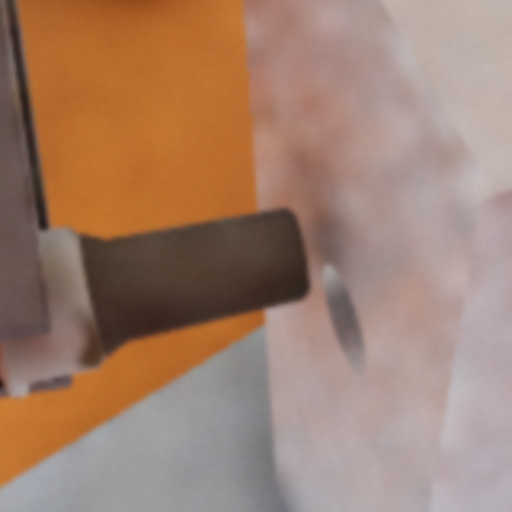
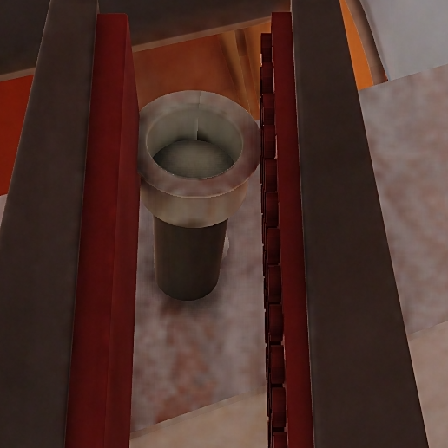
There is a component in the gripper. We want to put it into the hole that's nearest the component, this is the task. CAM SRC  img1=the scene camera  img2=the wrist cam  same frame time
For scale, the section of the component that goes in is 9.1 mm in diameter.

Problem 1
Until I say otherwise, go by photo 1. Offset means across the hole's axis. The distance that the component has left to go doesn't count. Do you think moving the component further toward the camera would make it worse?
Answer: No

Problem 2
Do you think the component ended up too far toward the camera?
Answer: No

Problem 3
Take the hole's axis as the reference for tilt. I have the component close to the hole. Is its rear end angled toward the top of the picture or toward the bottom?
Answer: Top

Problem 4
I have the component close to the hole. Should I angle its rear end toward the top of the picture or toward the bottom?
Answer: Bottom

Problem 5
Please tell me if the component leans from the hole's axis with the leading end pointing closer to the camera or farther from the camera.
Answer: closer
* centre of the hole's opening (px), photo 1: (344, 320)
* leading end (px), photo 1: (301, 252)
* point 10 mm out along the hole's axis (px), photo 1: (236, 354)
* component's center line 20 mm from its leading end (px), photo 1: (79, 298)
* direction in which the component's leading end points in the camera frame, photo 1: [0.98, -0.20, 0.01]
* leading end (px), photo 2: (186, 276)
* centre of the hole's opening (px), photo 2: (190, 244)
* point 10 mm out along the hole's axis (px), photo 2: (187, 192)
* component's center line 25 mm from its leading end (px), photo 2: (194, 153)
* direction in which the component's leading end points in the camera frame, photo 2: [-0.04, 0.61, 0.79]
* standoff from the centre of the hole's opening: 1.6 mm
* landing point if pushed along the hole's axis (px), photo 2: (187, 284)
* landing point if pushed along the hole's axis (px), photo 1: (318, 247)

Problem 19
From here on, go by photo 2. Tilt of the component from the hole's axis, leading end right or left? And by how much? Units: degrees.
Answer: left, 4°

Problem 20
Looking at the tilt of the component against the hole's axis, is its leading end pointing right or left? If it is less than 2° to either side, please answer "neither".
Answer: left
